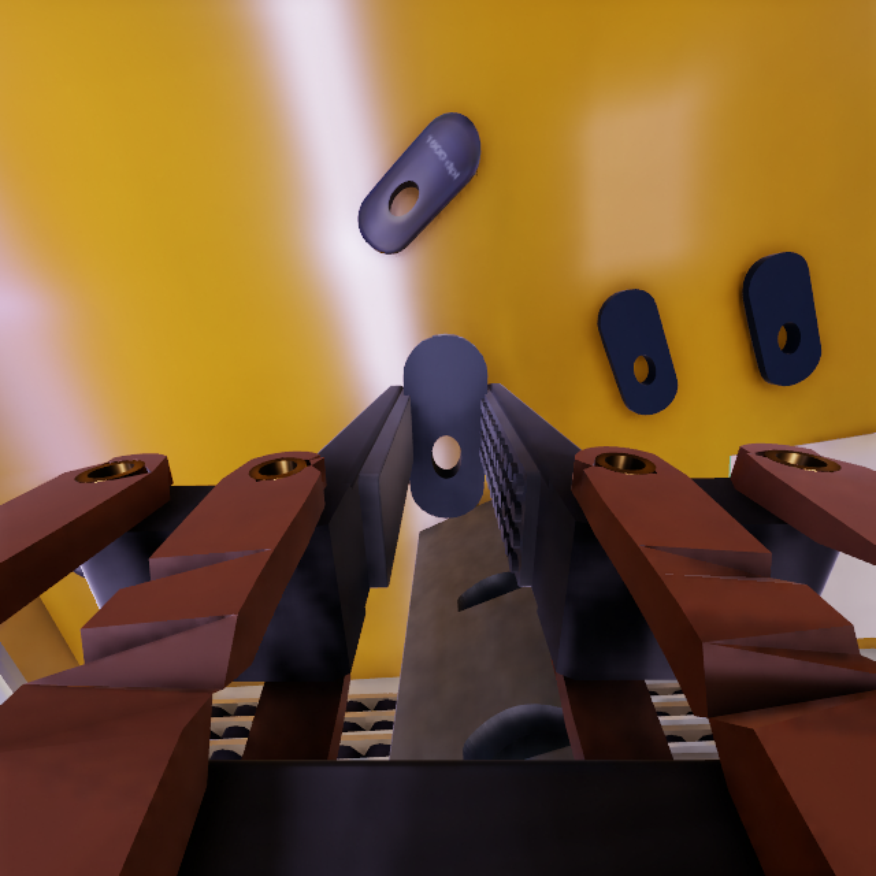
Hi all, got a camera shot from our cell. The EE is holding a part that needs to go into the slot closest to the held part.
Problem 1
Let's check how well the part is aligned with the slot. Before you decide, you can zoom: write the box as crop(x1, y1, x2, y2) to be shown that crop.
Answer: crop(220, 280, 700, 760)
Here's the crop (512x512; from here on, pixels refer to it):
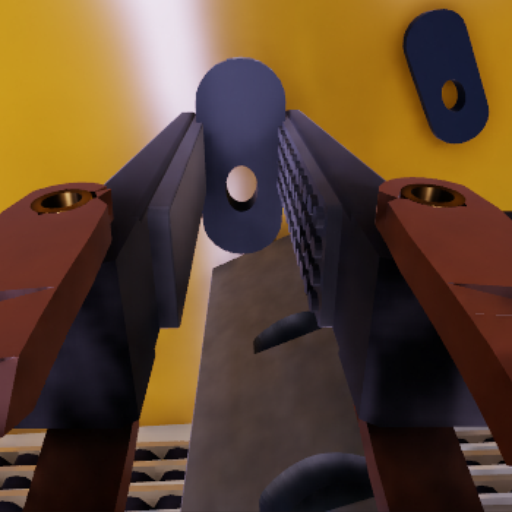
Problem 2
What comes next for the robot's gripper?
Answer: Swing the part's tail end 25° left and 10° farther from the camera, pivoting on its leading end. Shift the part 2 mm farther from the camera. Then push it straight in.
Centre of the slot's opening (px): (289, 327)
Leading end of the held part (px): (242, 248)
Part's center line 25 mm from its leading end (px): (241, 173)
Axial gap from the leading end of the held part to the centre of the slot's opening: 36 mm
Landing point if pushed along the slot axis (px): (291, 331)
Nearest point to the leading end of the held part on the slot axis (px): (241, 245)
